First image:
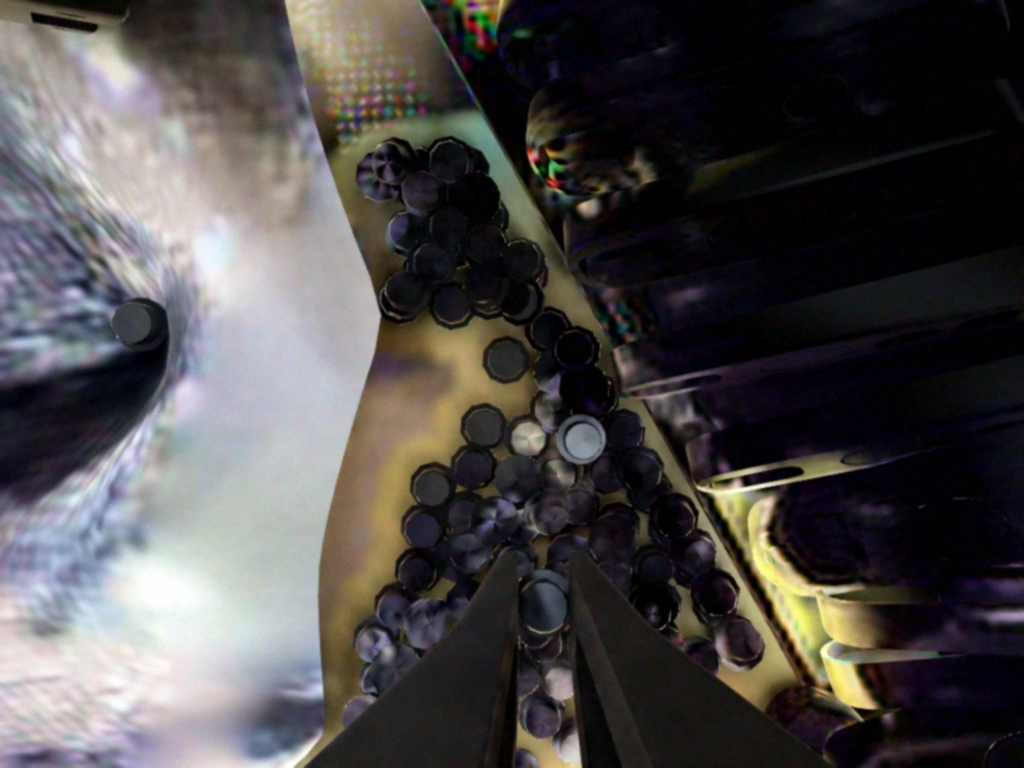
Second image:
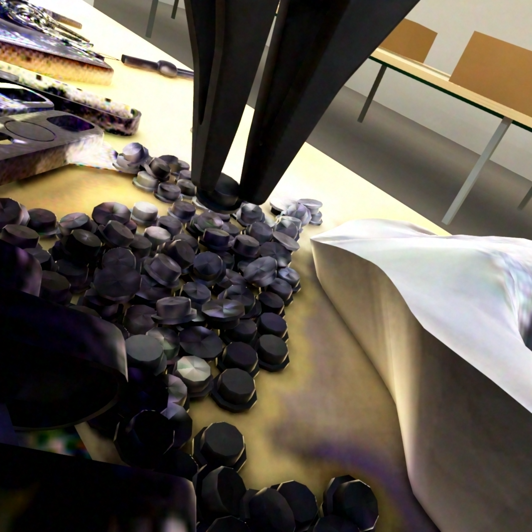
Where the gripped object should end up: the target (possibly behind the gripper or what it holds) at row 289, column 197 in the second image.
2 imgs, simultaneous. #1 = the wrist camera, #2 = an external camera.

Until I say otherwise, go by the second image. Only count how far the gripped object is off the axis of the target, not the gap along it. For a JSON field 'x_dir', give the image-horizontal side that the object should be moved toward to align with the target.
right

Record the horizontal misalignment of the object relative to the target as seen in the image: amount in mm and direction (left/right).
2.6 mm left

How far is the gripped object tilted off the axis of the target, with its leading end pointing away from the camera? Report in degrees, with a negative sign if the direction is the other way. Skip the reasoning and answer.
12

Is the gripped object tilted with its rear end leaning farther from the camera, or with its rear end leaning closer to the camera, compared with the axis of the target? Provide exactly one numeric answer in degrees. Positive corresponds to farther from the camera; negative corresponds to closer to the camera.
-12

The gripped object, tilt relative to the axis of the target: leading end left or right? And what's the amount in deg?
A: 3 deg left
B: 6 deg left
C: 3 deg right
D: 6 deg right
B

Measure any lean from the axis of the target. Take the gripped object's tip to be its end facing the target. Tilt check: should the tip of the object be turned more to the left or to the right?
right

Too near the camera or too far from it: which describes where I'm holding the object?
Too near the camera.

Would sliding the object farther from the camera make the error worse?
No
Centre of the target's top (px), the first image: [515, 567]
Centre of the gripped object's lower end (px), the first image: [542, 602]
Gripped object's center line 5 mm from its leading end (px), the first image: [543, 607]
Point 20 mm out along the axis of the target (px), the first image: [519, 598]
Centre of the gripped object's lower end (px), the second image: [217, 197]
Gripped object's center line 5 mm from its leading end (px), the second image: [224, 183]
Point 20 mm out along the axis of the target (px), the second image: [214, 237]
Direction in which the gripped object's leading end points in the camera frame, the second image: [-0.41, 0.66, 0.63]
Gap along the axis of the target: 35.2 mm
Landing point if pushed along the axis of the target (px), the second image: [185, 298]
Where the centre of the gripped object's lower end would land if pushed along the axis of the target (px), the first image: [530, 547]
